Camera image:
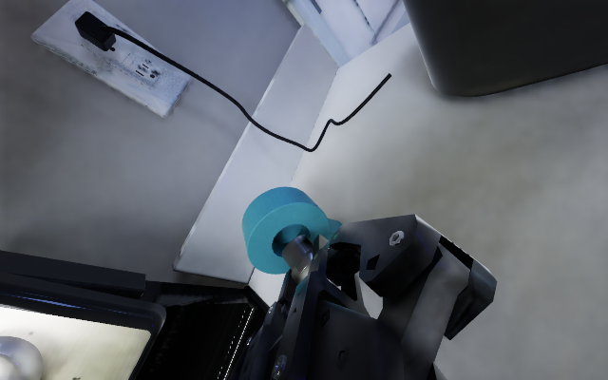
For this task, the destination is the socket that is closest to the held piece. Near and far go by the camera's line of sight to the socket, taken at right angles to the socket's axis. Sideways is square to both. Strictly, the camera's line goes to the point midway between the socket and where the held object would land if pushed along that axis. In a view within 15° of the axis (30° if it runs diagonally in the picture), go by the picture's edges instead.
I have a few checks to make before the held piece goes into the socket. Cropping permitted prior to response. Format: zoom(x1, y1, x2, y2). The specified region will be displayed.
zoom(240, 180, 340, 280)
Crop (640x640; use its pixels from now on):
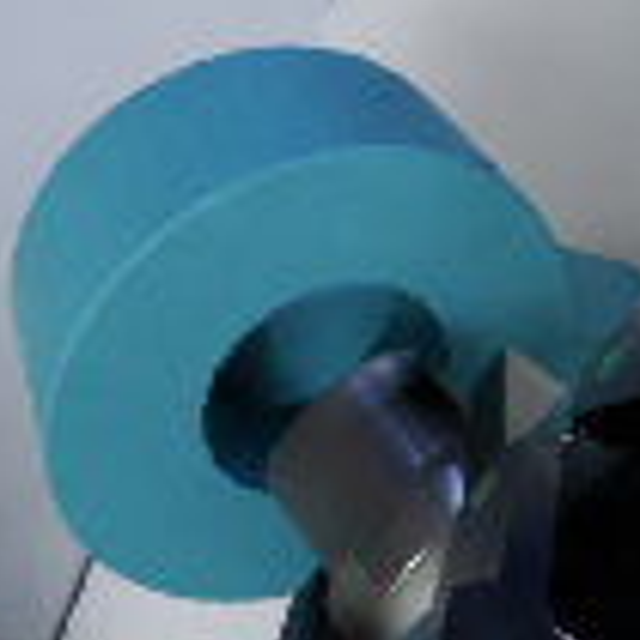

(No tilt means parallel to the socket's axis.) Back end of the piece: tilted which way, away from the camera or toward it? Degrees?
Away from the camera, 22°

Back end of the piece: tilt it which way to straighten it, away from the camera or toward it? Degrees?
Toward the camera, 22°

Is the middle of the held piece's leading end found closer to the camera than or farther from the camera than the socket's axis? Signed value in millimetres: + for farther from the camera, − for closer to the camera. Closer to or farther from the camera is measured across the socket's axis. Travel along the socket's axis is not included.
0.1

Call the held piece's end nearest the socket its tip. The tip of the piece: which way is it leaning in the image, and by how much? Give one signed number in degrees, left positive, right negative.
10°

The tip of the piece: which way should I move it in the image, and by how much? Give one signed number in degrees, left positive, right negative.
-10°
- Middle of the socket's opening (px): (330, 392)
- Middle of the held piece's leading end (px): (344, 418)
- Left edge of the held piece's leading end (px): (263, 486)
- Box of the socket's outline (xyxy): [203, 282, 448, 495]
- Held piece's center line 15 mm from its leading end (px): (418, 508)
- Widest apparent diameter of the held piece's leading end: 205 px
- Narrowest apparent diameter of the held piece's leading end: 73 px
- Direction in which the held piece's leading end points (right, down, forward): [-0.63, -0.58, 0.51]
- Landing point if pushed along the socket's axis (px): (330, 393)
